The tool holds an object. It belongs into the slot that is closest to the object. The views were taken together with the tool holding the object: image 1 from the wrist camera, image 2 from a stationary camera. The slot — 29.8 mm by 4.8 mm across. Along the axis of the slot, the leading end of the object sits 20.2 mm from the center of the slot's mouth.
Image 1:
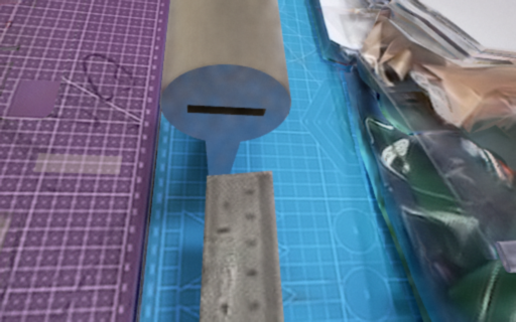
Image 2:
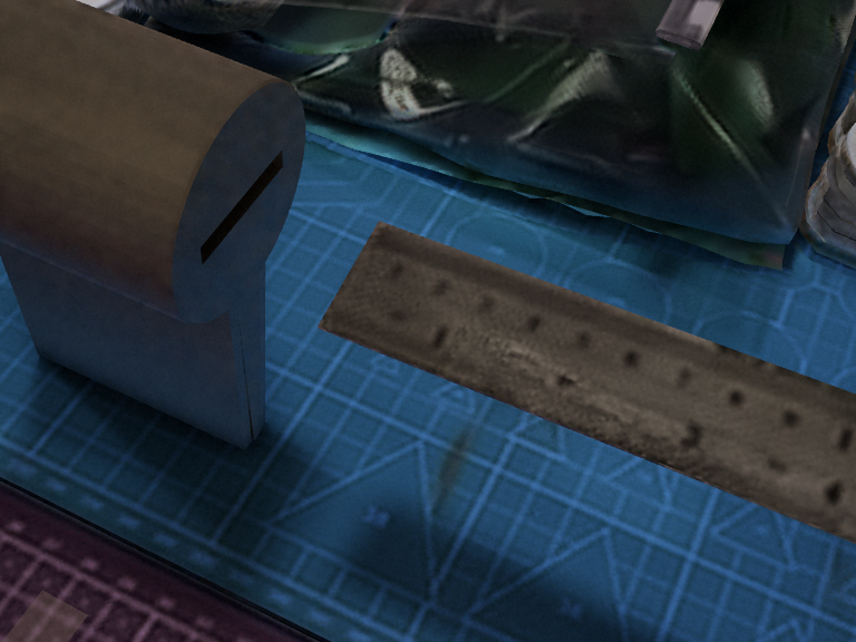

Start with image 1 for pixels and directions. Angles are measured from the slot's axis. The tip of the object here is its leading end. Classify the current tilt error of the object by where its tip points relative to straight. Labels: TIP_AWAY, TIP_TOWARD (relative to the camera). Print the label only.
TIP_AWAY
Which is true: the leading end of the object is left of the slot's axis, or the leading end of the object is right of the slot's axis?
Right
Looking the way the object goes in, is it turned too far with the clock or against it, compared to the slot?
Against it
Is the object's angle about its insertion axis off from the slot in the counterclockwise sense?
Yes.
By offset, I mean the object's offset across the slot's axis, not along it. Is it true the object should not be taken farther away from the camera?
Yes
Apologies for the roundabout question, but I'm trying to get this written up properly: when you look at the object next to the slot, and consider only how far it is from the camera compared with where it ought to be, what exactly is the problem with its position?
It's too far from the camera
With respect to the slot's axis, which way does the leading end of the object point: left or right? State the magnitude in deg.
1.2° right
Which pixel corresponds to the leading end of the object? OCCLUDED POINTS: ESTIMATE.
[239, 173]
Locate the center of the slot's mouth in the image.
[227, 110]
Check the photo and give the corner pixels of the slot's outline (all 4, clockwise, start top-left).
[187, 104], [266, 108], [263, 116], [187, 112]
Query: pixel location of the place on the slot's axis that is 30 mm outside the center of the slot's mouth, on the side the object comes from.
[228, 182]
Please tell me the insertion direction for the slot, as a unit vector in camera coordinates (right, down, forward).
[-0.06, -0.89, 0.45]
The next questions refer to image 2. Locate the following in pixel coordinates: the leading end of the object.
[349, 273]
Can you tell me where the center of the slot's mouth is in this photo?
[243, 205]
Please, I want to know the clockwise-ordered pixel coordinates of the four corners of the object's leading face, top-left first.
[379, 220], [379, 223], [318, 328], [317, 325]
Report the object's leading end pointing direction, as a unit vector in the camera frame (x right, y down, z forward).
[-0.89, -0.34, 0.29]
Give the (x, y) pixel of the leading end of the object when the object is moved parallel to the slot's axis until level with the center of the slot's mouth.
[261, 236]
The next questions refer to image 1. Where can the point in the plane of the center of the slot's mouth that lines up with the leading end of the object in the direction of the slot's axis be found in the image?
[237, 131]
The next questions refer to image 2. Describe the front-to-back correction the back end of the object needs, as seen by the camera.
Leaning away from the camera
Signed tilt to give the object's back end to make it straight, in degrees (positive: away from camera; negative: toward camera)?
+4.9°
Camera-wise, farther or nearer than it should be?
Farther
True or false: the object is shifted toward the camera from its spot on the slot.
False
